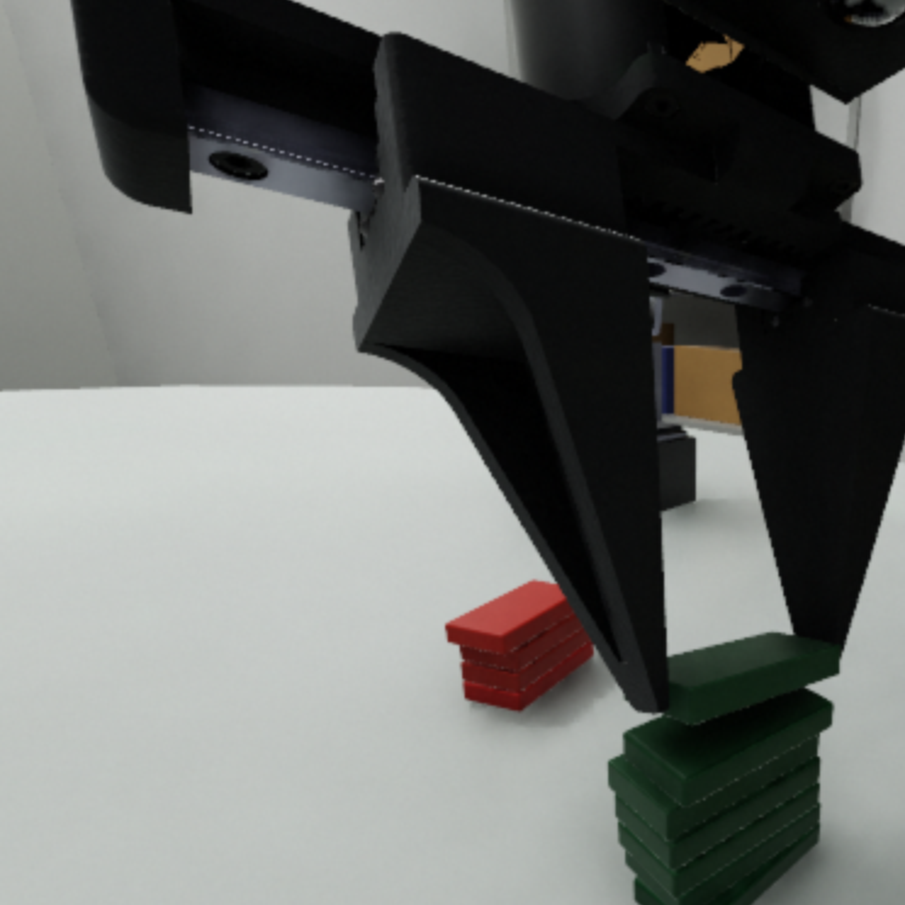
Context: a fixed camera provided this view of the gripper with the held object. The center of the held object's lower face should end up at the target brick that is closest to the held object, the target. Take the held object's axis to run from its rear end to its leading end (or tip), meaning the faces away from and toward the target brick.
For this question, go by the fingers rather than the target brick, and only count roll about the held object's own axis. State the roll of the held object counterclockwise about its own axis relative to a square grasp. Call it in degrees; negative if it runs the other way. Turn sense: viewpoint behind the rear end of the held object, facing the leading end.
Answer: 6.1
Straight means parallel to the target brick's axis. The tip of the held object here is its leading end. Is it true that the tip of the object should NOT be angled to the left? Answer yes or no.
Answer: no
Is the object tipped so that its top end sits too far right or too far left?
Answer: left
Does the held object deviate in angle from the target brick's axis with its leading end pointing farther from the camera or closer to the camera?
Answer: Closer
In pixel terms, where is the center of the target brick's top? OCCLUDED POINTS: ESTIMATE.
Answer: (735, 715)
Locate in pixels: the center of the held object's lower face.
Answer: (739, 686)
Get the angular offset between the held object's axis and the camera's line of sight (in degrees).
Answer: 72.5 degrees
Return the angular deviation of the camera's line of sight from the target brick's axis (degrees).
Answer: 57.1 degrees
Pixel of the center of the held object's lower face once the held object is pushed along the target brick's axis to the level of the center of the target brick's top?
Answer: (738, 715)
